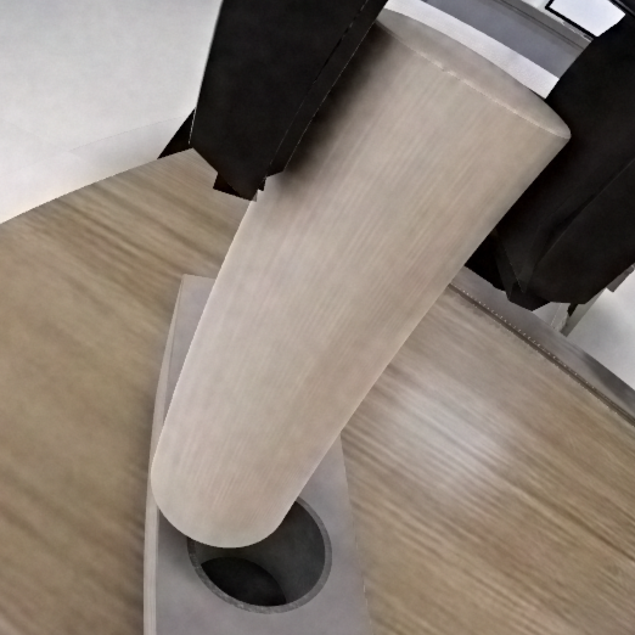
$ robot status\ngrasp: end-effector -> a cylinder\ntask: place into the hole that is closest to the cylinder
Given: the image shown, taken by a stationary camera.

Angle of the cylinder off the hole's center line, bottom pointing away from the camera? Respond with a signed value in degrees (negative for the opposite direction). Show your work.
If it were straight, the cylinder would be seen about 37° from end-on
It's seen about 38° from end-on
Its upper end leans 38 - 37 = 1° further from the camera, so its bottom points nearer to the camera
=> -1
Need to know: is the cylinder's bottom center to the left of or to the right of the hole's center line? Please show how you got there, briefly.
Bottom at (220, 485), hole at (261, 543)
Gap along the axis ≈ 13.0 mm
Pushed straight in, it lands at (209, 519)
Its miss has a component of 56.5 px to the left
Scale that way ≈ 4.43 px/mm
Offset = 56.5 / 4.43 = 12.8 mm
=> left
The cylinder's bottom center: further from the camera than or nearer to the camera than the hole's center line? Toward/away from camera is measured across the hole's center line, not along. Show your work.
Bottom at (220, 485), hole at (261, 543)
Gap along the axis ≈ 13.0 mm
Pushed straight in, it lands at (209, 519)
Its miss has a component of 3.9 px further from the camera
Scale that way ≈ 3.78 px/mm
Offset = 3.9 / 3.78 = 1.0 mm
=> further
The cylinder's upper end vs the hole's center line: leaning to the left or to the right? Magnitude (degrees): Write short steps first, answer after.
Bottom at (220, 485)
50 mm back along its center line: (317, 296)
If it were straight, that would be at (293, 286)
The difference has a component of 25.9 px to the right
At about 6.66 px/mm, that's 25.9 / 6.66 = 3.9 mm
Its upper end leans asin(3.9 / 50) = 4° that way, so its bottom points to the left
=> 4 degrees right
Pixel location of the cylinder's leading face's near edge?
(196, 542)
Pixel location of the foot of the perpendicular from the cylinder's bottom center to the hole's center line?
(275, 511)
